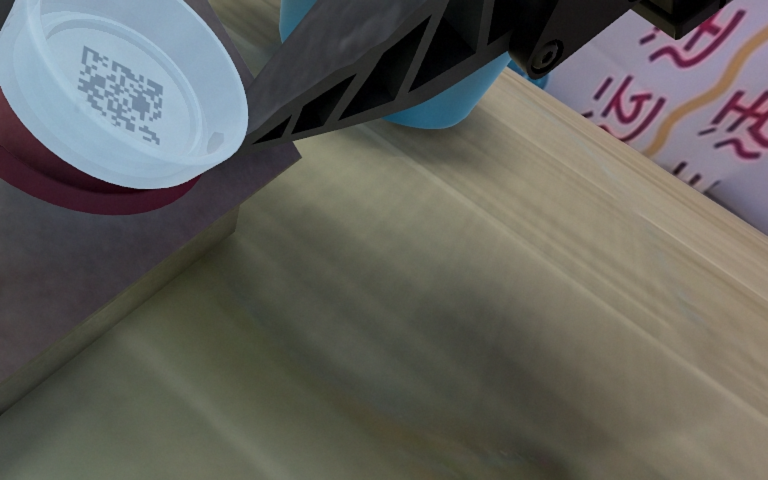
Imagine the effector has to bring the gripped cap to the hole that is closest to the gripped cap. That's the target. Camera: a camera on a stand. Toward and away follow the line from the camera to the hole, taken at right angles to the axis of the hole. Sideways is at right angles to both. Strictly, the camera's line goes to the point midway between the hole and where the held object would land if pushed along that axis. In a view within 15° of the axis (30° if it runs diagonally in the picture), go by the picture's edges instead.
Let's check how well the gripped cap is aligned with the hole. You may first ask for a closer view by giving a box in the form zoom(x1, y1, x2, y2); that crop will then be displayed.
zoom(0, 20, 430, 450)
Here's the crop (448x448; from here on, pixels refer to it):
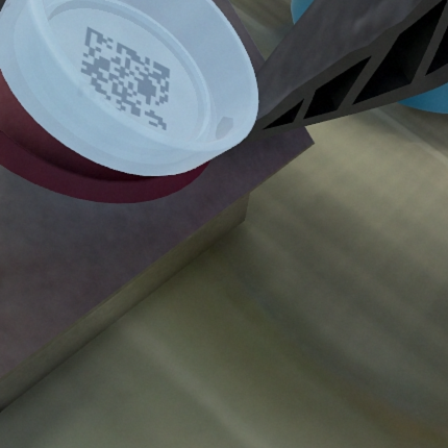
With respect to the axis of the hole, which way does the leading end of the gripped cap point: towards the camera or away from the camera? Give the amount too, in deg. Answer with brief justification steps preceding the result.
If it were straight, the gripped cap would be seen about 33° from end-on
It's seen about 41° from end-on
Its tail end leans 41 - 33 = 8° away from the camera, so its leading end points towards the camera
So: 8 degrees towards
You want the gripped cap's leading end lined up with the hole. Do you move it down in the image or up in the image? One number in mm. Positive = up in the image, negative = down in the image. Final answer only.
2.1
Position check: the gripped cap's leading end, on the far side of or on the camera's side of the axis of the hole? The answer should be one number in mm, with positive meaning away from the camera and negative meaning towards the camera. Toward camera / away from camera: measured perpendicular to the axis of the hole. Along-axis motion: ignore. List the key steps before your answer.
Leading end at (125, 84), hole at (104, 83)
Gap along the axis ≈ 11.0 mm
Pushed straight in, it lands at (100, 107)
Its miss has a component of 21.6 px towards the camera
Scale that way ≈ 4.96 px/mm
Offset = 21.6 / 4.96 = 4.4 mm
So: -4.4
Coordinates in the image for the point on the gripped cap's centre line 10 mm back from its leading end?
(159, 55)
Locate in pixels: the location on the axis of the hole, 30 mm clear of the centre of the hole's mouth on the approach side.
(186, 1)
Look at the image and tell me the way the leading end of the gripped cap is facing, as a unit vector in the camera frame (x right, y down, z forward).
[-0.83, 0.27, 0.49]
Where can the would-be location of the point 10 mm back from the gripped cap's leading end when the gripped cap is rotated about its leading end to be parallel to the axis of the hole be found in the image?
(153, 58)
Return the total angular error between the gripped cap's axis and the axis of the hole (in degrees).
8
